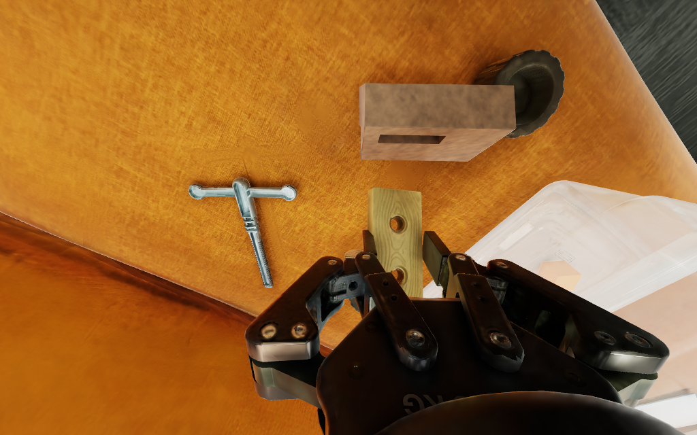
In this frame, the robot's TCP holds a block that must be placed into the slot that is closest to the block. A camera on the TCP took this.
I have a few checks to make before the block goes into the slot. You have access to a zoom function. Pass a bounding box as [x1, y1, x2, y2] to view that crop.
[330, 120, 530, 320]
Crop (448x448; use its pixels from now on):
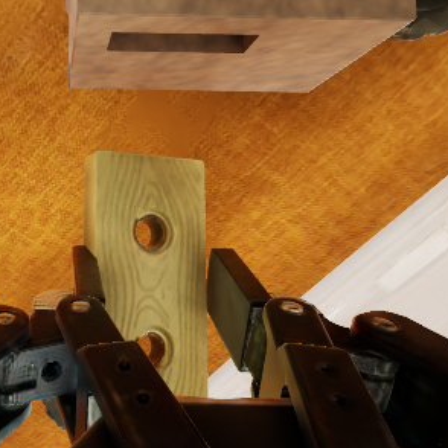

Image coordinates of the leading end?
(144, 158)

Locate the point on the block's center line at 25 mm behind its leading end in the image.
(144, 233)

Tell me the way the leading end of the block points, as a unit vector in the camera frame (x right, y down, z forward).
[0.02, -0.99, 0.12]

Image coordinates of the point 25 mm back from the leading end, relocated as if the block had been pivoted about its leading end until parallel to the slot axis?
(144, 233)

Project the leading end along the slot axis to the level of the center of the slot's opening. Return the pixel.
(144, 76)

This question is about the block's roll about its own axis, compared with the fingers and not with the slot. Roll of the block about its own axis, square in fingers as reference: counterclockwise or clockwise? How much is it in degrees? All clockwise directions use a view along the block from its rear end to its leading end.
18° clockwise

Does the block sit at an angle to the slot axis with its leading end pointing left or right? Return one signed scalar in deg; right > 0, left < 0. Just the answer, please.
0

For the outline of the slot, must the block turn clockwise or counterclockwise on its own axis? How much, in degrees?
17° counterclockwise

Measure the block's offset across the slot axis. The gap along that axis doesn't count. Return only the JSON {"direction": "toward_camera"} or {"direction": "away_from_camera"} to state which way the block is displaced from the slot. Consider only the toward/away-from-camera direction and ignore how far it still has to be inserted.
{"direction": "away_from_camera"}

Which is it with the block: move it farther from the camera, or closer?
Move it closer to the camera, 24.0 mm.
